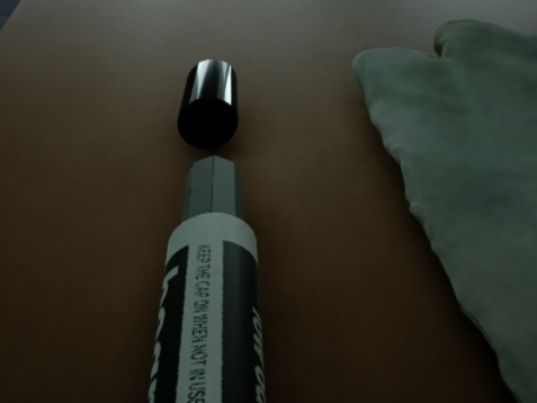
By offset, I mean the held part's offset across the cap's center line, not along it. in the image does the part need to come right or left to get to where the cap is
left

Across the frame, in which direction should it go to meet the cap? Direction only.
left

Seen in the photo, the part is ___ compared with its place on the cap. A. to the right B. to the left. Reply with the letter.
A

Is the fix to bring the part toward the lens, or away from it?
Away from the lens, 2.0 mm.

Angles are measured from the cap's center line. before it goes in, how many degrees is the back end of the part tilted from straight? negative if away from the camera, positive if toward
+5°

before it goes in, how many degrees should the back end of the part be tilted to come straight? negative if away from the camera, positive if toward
-5°
